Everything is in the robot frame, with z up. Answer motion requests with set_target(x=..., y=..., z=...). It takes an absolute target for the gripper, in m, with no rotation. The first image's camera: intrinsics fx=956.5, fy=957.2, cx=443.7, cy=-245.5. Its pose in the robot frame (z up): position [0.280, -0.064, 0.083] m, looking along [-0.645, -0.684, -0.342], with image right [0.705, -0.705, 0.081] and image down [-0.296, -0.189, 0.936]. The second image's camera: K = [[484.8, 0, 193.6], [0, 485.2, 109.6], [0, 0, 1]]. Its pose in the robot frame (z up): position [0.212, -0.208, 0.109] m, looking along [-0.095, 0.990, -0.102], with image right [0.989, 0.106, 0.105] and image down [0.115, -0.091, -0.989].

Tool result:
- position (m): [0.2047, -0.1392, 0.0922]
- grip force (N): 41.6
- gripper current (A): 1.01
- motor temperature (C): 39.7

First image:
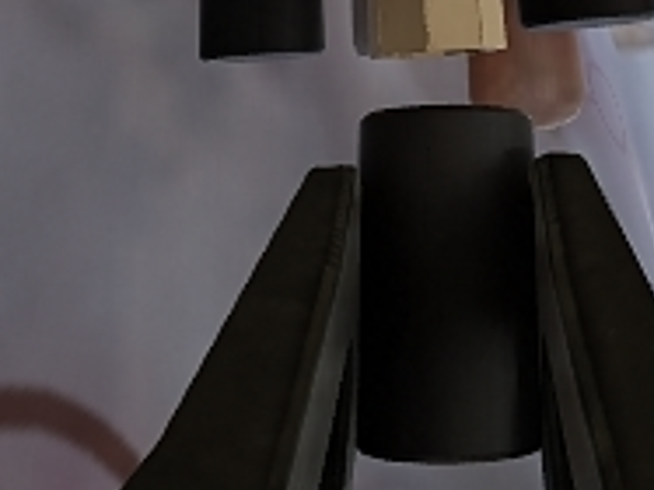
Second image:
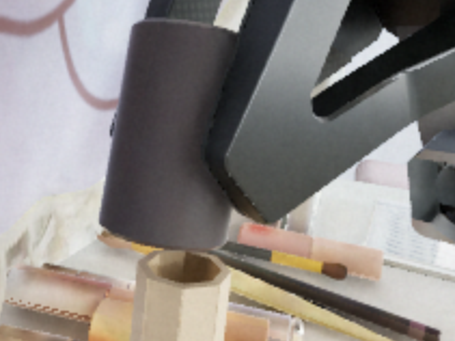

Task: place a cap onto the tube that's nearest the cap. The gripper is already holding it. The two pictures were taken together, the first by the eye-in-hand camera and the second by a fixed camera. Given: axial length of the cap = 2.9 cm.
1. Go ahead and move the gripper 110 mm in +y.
set_target(x=0.2047, y=-0.0292, z=0.0922)
